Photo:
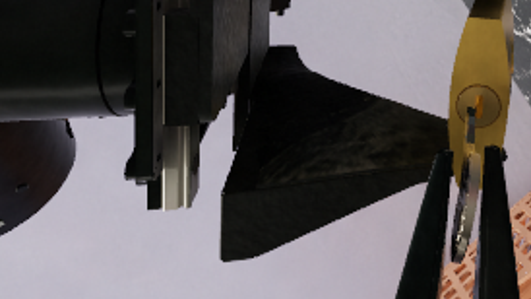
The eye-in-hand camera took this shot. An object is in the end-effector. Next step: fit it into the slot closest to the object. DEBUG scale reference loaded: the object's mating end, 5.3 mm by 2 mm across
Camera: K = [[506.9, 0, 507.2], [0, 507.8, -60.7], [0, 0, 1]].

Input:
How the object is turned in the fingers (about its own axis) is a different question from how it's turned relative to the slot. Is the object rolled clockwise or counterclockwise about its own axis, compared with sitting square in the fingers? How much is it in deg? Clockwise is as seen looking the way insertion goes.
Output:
Clockwise, 6°

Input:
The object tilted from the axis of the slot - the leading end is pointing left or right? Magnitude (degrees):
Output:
Left, 6°

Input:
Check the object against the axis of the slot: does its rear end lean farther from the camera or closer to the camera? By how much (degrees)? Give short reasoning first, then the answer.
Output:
Leading end at (470, 110)
30 mm back along its center line: (465, 196)
If it were straight, that would be at (452, 181)
The difference has a component of 12.0 px farther from the camera
At about 4.71 px/mm, that's 12.0 / 4.71 = 2.5 mm
Its rear end leans asin(2.5 / 30) = 5° that way, so its leading end points closer to the camera
=> Farther, 5°

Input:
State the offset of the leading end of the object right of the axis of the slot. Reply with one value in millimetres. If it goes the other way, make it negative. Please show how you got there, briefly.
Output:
Leading end at (470, 110), slot at (478, 106)
Gap along the axis ≈ 3.0 mm
Pushed straight in, it lands at (472, 104)
Its miss has a component of 6.6 px left
Scale that way ≈ 3.85 px/mm
Offset = 6.6 / 3.85 = 1.7 mm
=> -1.7

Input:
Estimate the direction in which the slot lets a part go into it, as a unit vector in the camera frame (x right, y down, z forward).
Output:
[0.05, -0.13, 0.99]

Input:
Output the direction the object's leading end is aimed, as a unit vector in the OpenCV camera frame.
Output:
[-0.04, -0.24, 0.97]

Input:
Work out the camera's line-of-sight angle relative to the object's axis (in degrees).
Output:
32°

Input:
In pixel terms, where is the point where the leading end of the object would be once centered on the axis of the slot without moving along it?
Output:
(477, 111)
